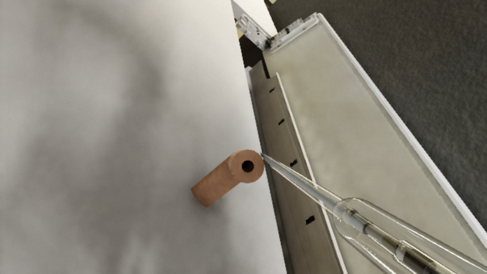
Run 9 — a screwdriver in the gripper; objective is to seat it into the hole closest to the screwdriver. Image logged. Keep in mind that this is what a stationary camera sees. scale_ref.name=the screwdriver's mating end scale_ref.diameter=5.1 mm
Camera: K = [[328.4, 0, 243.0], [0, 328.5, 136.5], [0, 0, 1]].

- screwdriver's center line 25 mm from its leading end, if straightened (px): (269, 155)

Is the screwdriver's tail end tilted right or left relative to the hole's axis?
right
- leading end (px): (261, 154)
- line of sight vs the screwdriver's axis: 31.8°

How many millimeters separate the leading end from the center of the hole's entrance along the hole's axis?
Unclear when looking along the axis: about 0 to 14 mm. A look from the side would settle it.
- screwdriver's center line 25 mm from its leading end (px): (286, 172)
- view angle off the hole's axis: 6.4°

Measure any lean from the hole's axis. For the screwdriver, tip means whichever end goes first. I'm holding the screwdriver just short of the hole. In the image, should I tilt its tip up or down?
Down

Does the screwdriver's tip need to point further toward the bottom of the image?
Yes
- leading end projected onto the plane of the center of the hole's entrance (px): (260, 154)
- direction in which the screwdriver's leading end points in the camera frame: [-0.39, -0.25, 0.89]

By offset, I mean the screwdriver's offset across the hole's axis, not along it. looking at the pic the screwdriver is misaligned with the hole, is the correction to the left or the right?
to the left

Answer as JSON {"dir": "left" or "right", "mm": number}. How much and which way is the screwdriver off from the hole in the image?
{"dir": "right", "mm": 6.4}

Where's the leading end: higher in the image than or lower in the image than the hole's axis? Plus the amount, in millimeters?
higher, 5.9 mm
